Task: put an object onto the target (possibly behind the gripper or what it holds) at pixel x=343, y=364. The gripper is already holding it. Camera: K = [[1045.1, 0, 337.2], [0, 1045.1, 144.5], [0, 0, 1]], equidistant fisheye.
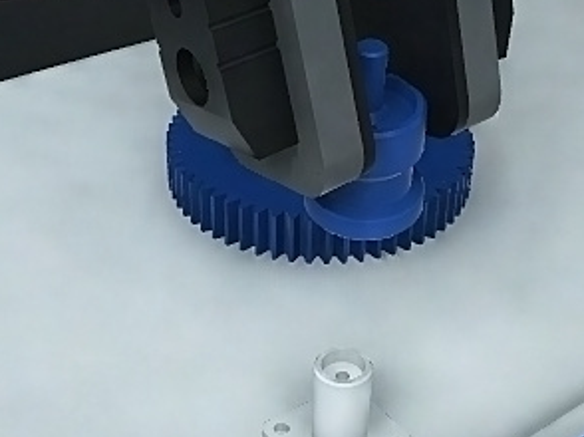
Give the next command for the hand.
Swing the object's top 7° farther from the camera, pivoting on its leading end. Move the object 1.4 mm left and 2.2 mm farther from the camera. Then slide it straight on.
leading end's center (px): [363, 202]
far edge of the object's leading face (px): [365, 165]
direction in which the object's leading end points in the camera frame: [-0.03, 0.79, 0.61]
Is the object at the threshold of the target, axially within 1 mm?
no
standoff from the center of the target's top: 29.0 mm
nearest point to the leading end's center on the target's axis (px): [352, 192]
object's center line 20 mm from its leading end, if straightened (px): [372, 54]
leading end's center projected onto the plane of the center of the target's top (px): [352, 375]
